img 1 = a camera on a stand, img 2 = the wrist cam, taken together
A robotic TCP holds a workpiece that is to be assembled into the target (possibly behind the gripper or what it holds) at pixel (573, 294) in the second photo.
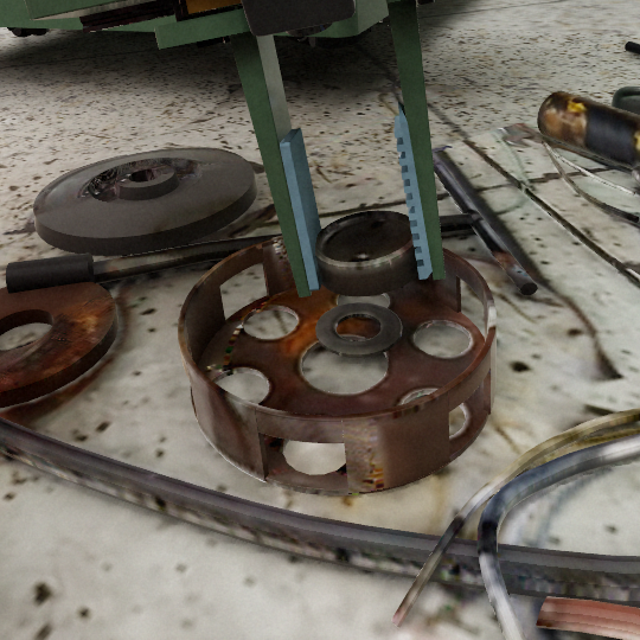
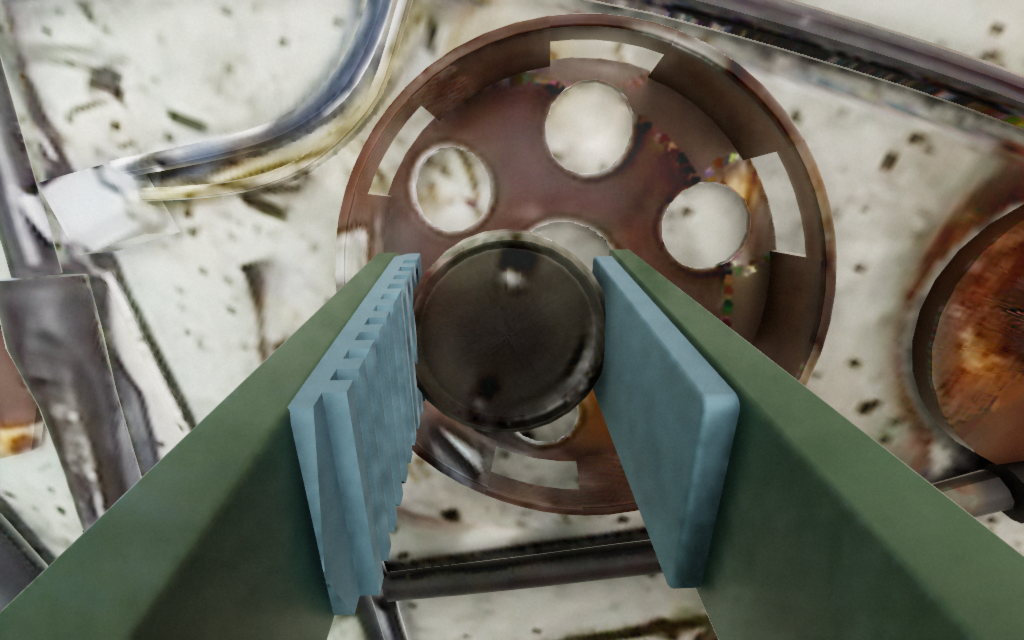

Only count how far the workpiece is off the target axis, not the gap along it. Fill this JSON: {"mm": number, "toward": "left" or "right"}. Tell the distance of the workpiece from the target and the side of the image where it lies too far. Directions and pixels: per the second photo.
{"mm": 12.2, "toward": "left"}
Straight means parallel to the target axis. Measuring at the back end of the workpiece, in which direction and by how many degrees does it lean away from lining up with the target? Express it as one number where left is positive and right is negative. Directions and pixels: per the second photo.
-8°
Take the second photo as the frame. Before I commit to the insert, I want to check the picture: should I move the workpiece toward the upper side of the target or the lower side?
Move it toward the upper side in the picture.
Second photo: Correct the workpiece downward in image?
No
